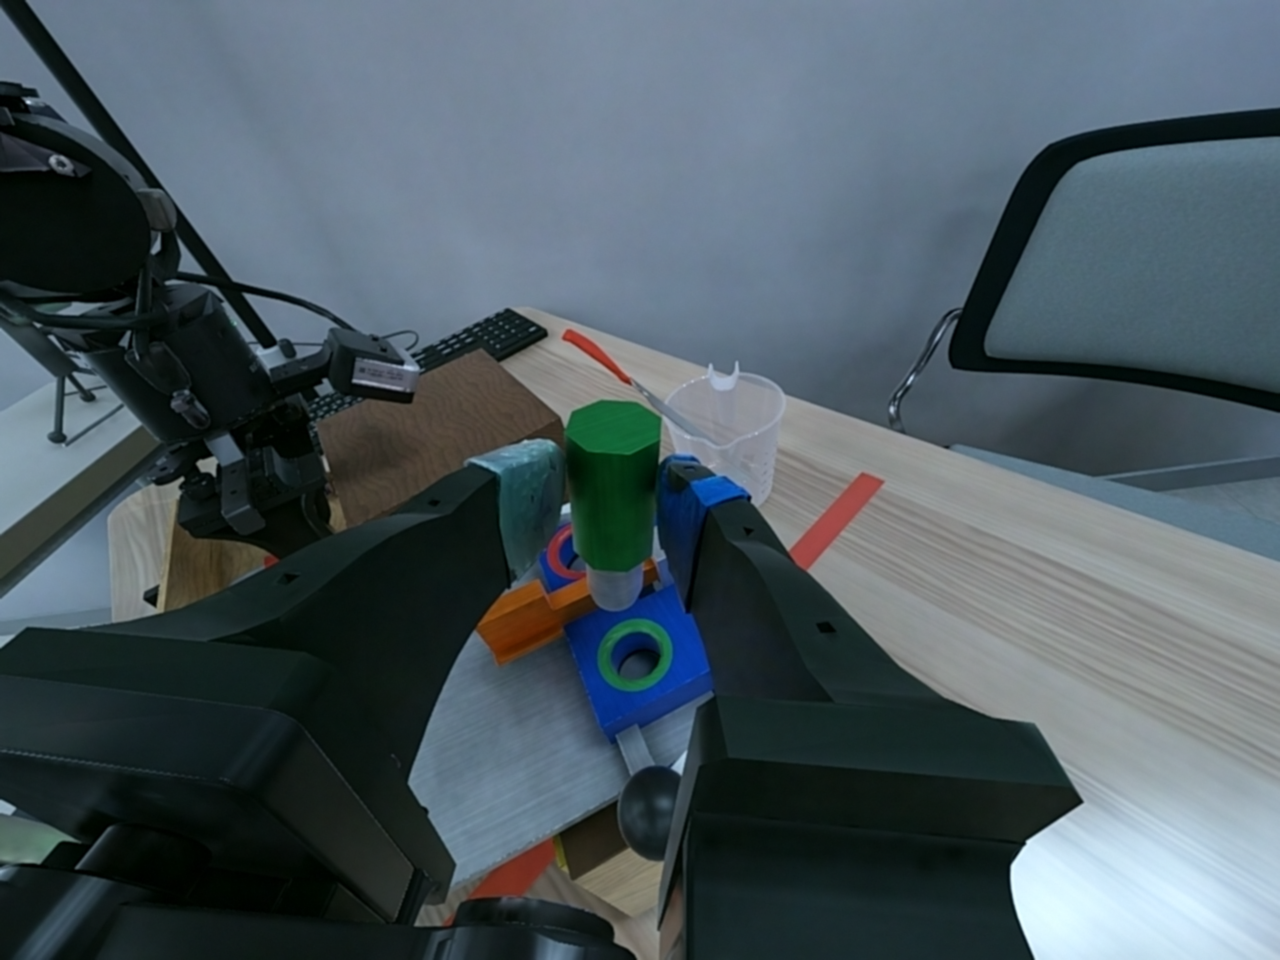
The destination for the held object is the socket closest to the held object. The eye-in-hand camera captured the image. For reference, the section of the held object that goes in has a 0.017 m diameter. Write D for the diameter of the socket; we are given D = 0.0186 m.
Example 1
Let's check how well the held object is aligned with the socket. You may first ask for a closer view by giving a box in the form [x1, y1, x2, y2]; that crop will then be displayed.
[440, 450, 740, 750]
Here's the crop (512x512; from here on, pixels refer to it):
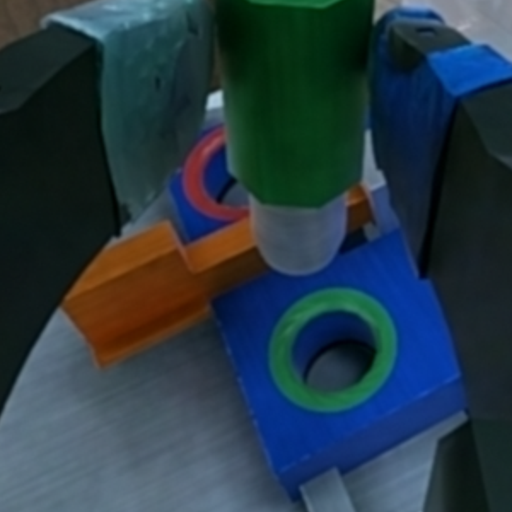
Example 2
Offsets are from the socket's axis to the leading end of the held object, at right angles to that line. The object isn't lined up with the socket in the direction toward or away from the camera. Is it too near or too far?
Too far
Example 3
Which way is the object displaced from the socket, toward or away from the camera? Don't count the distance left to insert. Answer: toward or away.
away
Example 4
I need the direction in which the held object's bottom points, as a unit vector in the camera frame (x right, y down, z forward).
[-0.03, 0.77, 0.64]
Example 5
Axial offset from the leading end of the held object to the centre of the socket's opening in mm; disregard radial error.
32.2 mm
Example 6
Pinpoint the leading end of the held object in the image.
(298,243)
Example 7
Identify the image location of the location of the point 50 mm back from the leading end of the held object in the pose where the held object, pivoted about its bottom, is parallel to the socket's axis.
(227,49)
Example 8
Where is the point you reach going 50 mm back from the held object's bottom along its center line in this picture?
(297,33)
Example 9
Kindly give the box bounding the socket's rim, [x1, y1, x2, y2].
[286, 303, 378, 393]
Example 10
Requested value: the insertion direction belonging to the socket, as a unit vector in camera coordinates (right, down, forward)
[0.17, 0.72, 0.67]
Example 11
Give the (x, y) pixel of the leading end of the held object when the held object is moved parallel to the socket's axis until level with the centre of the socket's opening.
(330,328)
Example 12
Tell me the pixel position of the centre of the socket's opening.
(332,346)
